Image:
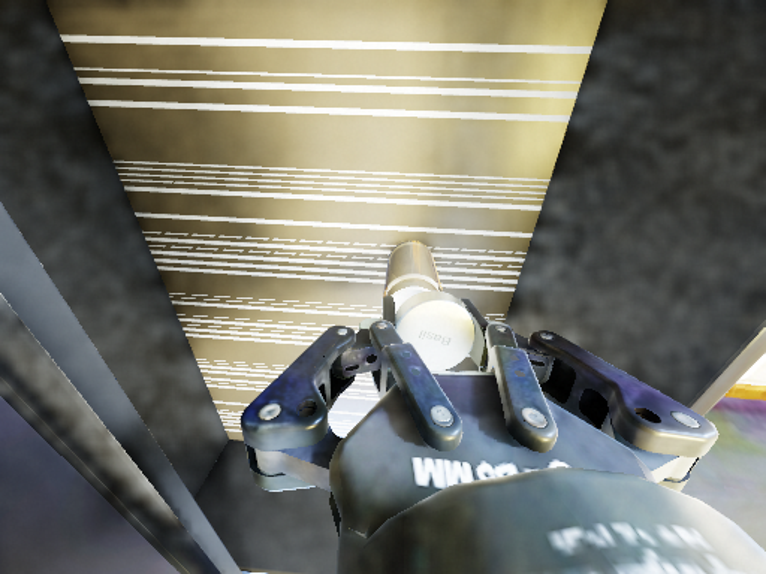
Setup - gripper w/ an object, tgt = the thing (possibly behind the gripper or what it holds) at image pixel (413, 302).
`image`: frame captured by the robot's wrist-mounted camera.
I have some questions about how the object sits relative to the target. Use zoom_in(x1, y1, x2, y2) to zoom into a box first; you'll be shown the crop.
zoom_in(340, 210, 490, 360)
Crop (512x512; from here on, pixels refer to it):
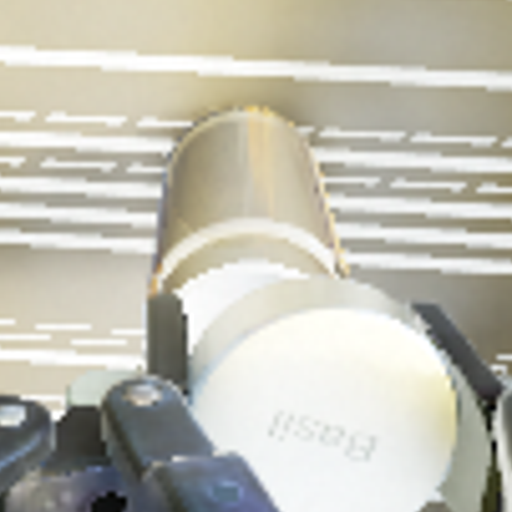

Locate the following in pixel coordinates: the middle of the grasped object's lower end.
(307, 395)

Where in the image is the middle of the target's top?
(249, 317)

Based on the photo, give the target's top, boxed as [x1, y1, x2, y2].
[148, 226, 351, 398]

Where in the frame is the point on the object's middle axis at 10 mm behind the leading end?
(318, 424)

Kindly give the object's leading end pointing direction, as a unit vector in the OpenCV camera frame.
[0.00, -0.33, 0.95]

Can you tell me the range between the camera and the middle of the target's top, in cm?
18.6 cm

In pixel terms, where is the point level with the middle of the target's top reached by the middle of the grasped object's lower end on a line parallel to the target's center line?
(291, 293)

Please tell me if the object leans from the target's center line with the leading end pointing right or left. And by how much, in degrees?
Left, 5.3°

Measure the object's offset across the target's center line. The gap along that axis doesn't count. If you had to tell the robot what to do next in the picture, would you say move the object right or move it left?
I'd say move it left.

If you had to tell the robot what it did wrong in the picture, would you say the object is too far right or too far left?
I'd say it's too far right.

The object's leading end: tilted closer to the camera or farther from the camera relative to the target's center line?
Farther

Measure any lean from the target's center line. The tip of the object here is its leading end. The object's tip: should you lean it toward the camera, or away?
toward

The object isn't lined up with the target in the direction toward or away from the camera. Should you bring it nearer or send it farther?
Farther

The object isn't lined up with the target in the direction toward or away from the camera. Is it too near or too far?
Too near
